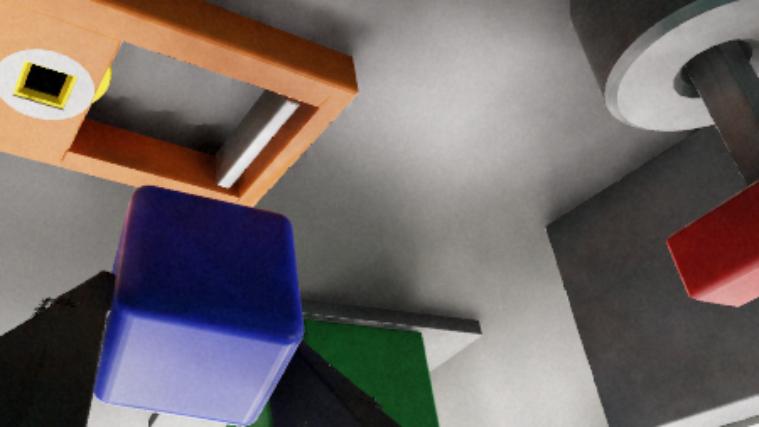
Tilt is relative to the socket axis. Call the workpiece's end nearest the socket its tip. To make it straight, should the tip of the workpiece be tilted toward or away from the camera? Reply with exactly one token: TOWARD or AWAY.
TOWARD
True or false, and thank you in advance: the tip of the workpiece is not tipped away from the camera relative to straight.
False
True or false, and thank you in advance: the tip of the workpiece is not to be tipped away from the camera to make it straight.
True
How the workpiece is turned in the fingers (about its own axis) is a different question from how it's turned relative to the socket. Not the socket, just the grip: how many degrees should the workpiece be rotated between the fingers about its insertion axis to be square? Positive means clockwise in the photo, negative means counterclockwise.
10°
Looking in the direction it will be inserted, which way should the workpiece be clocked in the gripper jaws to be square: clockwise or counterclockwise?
Clockwise
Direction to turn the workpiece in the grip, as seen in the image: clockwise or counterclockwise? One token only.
clockwise
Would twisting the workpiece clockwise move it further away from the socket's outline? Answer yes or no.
No
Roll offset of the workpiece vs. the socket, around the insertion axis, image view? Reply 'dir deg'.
ccw 10
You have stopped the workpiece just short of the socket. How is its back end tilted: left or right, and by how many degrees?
Left, 2°
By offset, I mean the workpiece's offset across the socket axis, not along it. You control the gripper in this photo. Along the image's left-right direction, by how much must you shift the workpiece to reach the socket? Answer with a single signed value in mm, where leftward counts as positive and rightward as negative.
+2.3 mm
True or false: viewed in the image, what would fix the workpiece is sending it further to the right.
False
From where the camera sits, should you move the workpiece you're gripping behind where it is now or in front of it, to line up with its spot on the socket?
In front
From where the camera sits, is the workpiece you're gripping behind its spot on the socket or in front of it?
Behind
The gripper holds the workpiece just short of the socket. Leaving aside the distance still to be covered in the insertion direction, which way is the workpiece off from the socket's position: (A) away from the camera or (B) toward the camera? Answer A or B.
A
